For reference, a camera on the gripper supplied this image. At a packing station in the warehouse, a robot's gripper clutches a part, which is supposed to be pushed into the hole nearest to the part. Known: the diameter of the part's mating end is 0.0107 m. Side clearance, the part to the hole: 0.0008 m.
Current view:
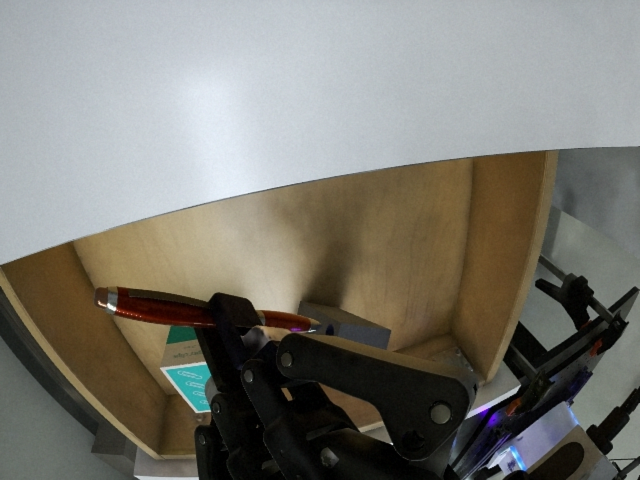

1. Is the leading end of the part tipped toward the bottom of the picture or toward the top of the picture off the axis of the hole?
up
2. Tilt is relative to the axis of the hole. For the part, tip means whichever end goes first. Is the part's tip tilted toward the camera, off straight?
No.
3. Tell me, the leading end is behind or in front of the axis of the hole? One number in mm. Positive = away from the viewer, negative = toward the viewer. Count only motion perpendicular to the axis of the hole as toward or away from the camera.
-2.3
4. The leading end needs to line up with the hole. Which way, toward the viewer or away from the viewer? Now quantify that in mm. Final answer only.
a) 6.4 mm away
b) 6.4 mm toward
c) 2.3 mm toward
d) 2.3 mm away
d
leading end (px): [319, 325]
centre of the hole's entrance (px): [329, 333]
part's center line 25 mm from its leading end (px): [293, 324]
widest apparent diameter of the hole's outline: 18 px
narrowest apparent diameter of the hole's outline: 8 px
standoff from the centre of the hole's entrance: 8.9 mm
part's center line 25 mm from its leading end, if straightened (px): [282, 319]
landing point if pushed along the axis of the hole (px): [331, 327]
